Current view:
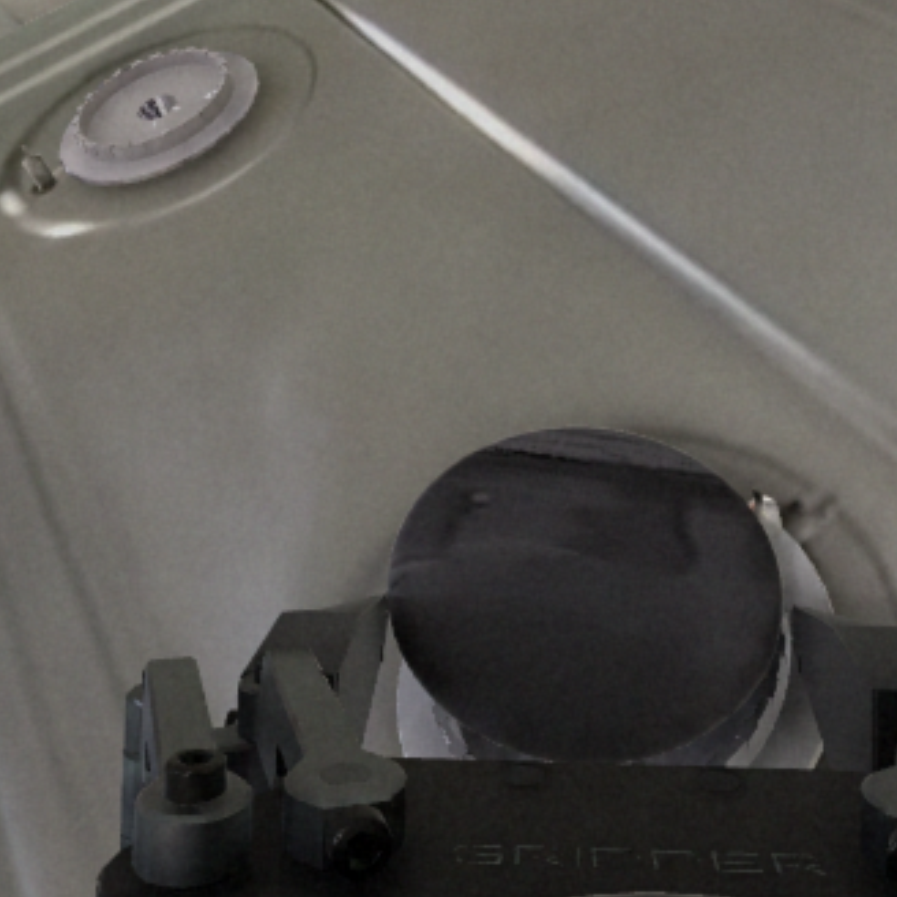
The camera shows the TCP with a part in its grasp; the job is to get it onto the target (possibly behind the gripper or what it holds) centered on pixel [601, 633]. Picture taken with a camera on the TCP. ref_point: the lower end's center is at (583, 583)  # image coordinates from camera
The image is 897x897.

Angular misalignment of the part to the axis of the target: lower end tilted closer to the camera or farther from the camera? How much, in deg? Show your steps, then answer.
Lower end at (583, 583)
10 mm back along its center line: (585, 544)
If it were straight, that would be at (570, 550)
The difference has a component of 1.8 px farther from the camera
At about 4.82 px/mm, that's 1.8 / 4.82 = 0.4 mm
Its rear end leans asin(0.4 / 10) = 2° that way, so its lower end points closer to the camera
Answer: closer, 2°
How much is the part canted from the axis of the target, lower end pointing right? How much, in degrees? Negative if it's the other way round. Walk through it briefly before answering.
Lower end at (583, 583)
10 mm back along its center line: (585, 544)
If it were straight, that would be at (570, 550)
The difference has a component of 16.1 px right
At about 5.75 px/mm, that's 16.1 / 5.75 = 2.8 mm
Its rear end leans asin(2.8 / 10) = 16° that way, so its lower end points left
Answer: -16
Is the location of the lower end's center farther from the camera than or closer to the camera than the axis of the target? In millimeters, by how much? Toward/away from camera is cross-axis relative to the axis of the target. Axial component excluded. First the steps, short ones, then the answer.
Lower end at (583, 583), target at (601, 633)
Gap along the axis ≈ 10.9 mm
Pushed straight on, it lands at (597, 616)
Its miss has a component of 17.6 px farther from the camera
Scale that way ≈ 4.87 px/mm
Offset = 17.6 / 4.87 = 3.6 mm
Answer: farther, 3.6 mm
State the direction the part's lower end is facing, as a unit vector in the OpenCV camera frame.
[0.01, 0.85, 0.52]
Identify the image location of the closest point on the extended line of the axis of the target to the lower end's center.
(587, 600)
